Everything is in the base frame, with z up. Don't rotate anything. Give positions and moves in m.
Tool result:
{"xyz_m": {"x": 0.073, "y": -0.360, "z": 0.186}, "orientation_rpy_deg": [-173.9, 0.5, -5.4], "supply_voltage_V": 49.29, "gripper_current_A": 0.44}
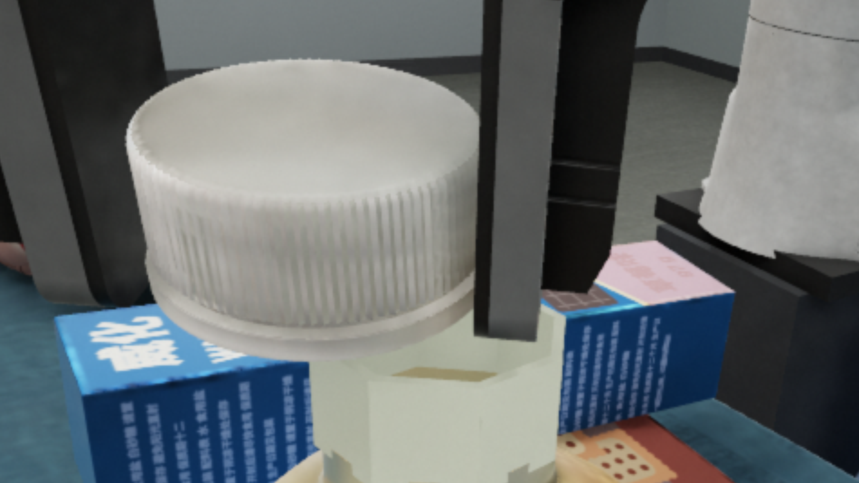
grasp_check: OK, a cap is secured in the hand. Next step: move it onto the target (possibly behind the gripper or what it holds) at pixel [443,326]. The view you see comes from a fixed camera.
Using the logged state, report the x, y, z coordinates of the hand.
{"x": 0.073, "y": -0.360, "z": 0.186}

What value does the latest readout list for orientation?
[-173.9, 0.5, -5.4]
